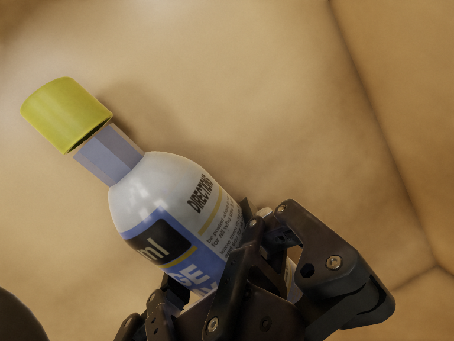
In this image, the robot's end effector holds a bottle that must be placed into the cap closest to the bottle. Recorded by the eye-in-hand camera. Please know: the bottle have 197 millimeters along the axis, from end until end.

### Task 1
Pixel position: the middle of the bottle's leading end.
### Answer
(93, 139)
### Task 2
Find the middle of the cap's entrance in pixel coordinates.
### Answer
(89, 134)
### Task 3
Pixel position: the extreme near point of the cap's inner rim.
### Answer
(88, 133)
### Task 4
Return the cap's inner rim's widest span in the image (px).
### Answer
56
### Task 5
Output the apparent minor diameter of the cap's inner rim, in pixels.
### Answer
4
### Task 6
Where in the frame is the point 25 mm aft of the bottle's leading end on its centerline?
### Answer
(128, 170)
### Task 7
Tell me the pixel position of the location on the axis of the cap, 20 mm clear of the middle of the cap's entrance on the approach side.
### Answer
(118, 160)
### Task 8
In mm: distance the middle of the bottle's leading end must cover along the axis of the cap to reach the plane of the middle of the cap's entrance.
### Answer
3.1 mm
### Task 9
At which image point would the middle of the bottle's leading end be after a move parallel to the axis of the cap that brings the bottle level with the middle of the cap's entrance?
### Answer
(88, 135)
